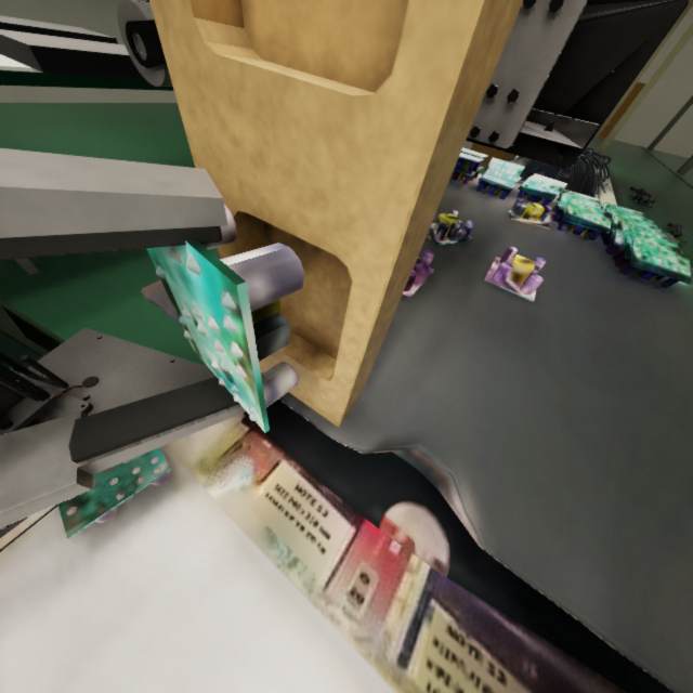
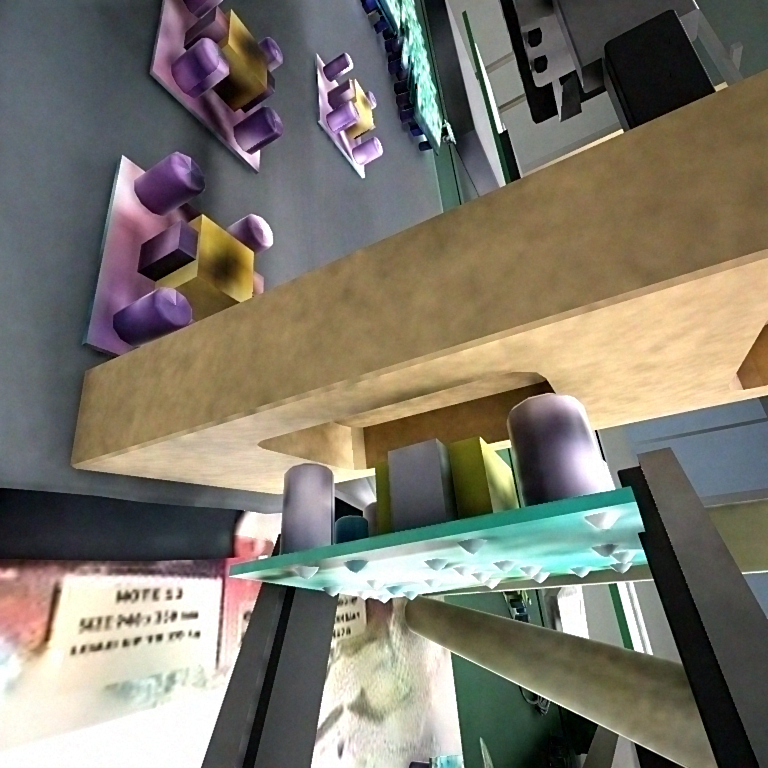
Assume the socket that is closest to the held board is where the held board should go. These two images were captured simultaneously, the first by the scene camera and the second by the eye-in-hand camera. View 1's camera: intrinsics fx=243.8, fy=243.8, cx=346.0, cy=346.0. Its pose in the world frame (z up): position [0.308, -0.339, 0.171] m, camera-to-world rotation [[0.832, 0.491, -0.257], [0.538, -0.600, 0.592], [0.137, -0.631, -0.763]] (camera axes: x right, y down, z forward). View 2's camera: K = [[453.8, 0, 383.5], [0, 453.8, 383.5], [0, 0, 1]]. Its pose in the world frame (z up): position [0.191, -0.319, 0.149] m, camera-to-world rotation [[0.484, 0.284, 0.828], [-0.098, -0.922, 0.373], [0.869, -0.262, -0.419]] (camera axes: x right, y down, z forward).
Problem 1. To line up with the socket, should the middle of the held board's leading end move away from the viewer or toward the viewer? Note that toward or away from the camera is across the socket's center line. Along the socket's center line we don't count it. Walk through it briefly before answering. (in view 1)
View 1: leading end at (262, 305), socket at (290, 311)
View 2: leading end at (448, 466), socket at (420, 434)
Let g be the gap along the axis, d the offset away from view 1's camera, and s the offset downward in view 1
s ≈ -6.1 mm
In view 1 it looks 5.0 mm out along the axis: 0.84 g + 0.53 d + 0.02 s = 5.0
In view 2 it looks 4.0 mm across the axis (right is positive): -0.96 d - 0.28 s = 4.0
Solving: g = 7.6 mm, d = -2.4 mm
So: Away

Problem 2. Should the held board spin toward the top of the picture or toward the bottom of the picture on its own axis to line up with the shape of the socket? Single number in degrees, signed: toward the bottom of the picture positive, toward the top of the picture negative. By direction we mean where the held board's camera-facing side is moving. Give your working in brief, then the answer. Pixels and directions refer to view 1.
Across its leading end, its midline runs from (228, 275) to (303, 340)
Matched to the socket, that would run from (228, 275) to (303, 340)
So it's rolled about 0°
So: 0

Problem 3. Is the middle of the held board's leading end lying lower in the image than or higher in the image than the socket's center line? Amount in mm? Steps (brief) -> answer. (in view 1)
Leading end at (262, 305), socket at (290, 311)
Gap along the axis ≈ 7.6 mm
Pushed straight in, it lands at (281, 292)
Its miss has a component of 20.5 px toward the top of the picture
Scale that way ≈ 3.36 px/mm
Offset = 20.5 / 3.36 = 6.1 mm
So: 6.1 mm higher

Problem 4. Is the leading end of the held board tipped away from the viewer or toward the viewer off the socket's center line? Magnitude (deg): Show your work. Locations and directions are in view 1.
Leading end at (262, 305)
10 mm back along its center line: (229, 319)
If it were straight, that would be at (234, 324)
The difference has a component of 1.0 px away from the viewer
At about 1.44 px/mm, that's 1.0 / 1.44 = 0.7 mm
Its rear end leans asin(0.7 / 10) = 4° that way, so its leading end points toward the viewer
So: 4° toward
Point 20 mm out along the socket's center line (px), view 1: (240, 349)
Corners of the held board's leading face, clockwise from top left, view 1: (210, 188), (309, 256), (299, 388), (239, 329)
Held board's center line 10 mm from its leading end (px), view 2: (456, 525)
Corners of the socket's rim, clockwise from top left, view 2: (243, 444), (540, 363), (575, 425), (357, 471)
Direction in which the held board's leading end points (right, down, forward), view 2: [-0.06, -0.85, 0.53]
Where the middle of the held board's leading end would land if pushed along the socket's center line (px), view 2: (441, 423)

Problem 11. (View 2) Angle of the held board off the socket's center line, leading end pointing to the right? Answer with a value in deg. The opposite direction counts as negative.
1

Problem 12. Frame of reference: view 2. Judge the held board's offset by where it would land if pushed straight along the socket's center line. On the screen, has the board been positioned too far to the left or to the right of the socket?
It has been positioned too far to the right.

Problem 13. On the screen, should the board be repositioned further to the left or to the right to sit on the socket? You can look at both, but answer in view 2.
It should be repositioned further to the left.
